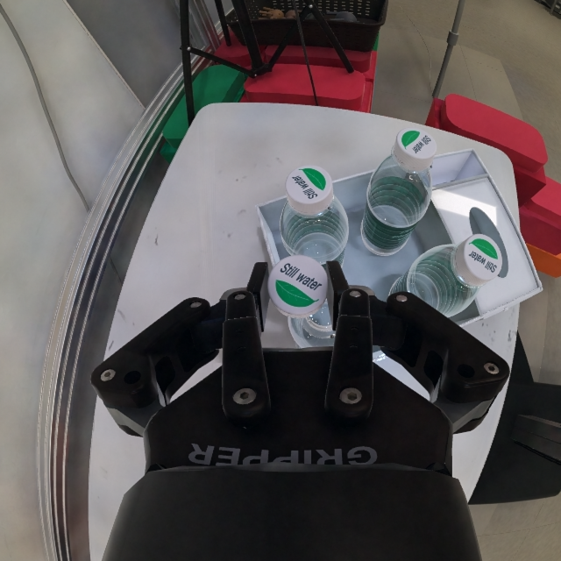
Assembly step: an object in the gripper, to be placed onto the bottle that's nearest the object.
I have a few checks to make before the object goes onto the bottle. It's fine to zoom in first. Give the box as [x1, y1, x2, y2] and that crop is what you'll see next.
[230, 210, 390, 370]
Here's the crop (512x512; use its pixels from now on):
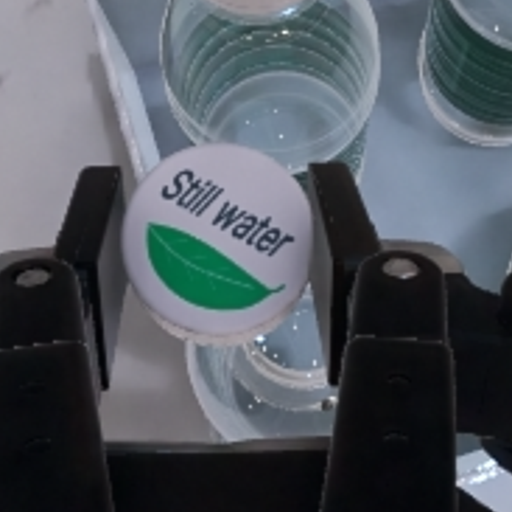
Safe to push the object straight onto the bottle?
No. Tilt the object's rear end 5 degrees to the left, pivoting on its leading end. Shift the object 14.5 mm to the right and 9.7 mm toward the bottom of the picture. Then slide it straight on.
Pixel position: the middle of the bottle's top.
(303, 310)
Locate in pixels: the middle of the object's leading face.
(219, 253)
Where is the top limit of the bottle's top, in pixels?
(301, 240)
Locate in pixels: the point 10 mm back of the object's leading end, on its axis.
(218, 242)
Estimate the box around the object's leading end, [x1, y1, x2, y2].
[127, 163, 311, 346]
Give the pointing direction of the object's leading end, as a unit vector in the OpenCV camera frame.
[0.07, 0.21, 0.98]
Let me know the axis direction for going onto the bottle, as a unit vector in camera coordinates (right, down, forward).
[0.16, 0.23, 0.96]
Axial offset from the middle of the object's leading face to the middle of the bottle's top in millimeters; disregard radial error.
Can't tell exactly from nearly end-on: probably 0 to 12 mm. A side view would settle it.
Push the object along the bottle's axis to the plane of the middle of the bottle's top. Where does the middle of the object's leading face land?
(222, 259)
